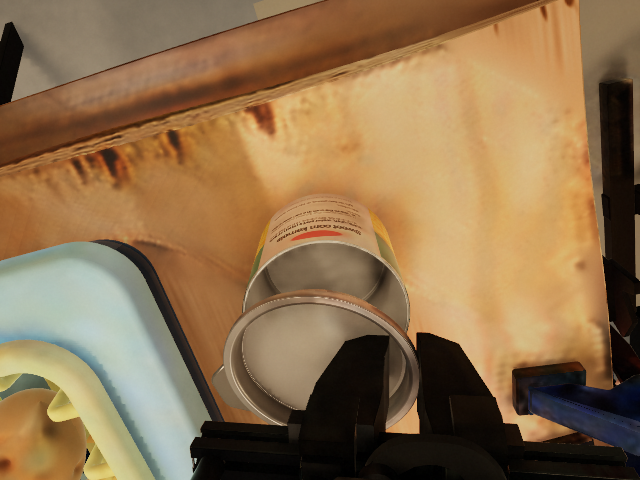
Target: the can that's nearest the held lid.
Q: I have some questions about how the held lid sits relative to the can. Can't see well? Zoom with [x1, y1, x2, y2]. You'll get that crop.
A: [190, 150, 520, 480]
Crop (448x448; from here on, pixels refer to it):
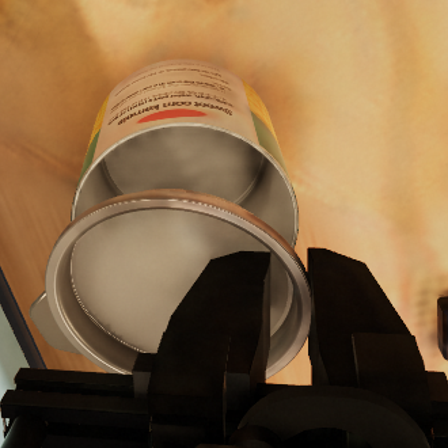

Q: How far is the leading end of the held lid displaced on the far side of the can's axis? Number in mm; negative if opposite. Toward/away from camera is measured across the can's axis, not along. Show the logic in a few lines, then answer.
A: Leading end at (180, 279), can at (185, 227)
Gap along the axis ≈ 18.5 mm
Pushed straight in, it lands at (180, 238)
Its miss has a component of 11.0 px to the far side
Scale that way ≈ 3.28 px/mm
Offset = 11.0 / 3.28 = 3.4 mm
So: 3.4

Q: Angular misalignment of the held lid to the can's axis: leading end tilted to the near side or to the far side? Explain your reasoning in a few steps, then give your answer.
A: Leading end at (180, 279)
10 mm back along its center line: (174, 309)
If it were straight, that would be at (181, 305)
The difference has a component of 5.4 px to the far side
At about 3.63 px/mm, that's 5.4 / 3.63 = 1.5 mm
Its rear end leans asin(1.5 / 10) = 9° that way, so its leading end points to the near side
So: Near side

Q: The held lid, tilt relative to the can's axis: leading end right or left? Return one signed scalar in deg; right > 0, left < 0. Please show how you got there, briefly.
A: Leading end at (180, 279)
10 mm back along its center line: (174, 309)
If it were straight, that would be at (181, 305)
The difference has a component of 6.4 px left
At about 4.4 px/mm, that's 6.4 / 4.4 = 1.5 mm
Its rear end leans asin(1.5 / 10) = 9° that way, so its leading end points right
So: 9
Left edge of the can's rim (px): (75, 228)
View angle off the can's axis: 31°
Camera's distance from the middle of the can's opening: 18.6 cm
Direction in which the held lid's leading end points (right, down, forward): [0.14, -0.51, 0.85]
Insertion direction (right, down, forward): [0.00, -0.38, 0.93]
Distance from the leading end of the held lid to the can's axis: 3.6 mm
